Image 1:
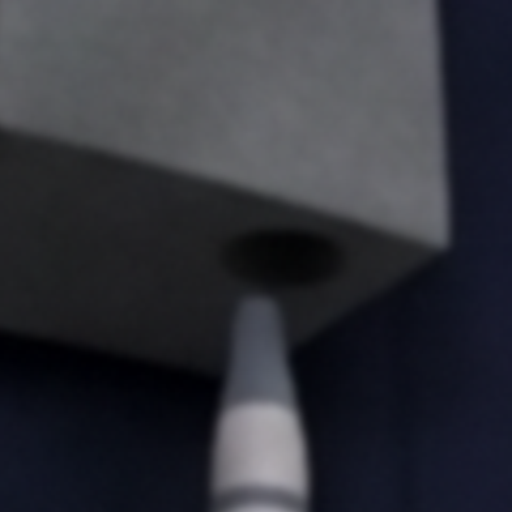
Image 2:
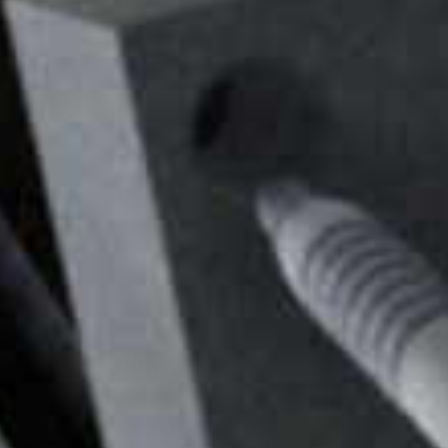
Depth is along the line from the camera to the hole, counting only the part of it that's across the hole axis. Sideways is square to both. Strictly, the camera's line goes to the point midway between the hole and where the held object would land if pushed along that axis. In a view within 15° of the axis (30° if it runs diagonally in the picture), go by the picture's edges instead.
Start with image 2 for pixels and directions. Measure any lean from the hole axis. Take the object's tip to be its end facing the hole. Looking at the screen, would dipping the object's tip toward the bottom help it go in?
Yes

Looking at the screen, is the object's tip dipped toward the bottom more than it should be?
No

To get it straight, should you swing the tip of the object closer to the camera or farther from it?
closer

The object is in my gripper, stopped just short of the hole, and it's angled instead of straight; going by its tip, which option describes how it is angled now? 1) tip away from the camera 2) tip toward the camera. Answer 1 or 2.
1

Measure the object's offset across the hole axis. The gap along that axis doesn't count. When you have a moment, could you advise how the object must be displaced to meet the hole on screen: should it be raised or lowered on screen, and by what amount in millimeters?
Raised, 5.3 mm
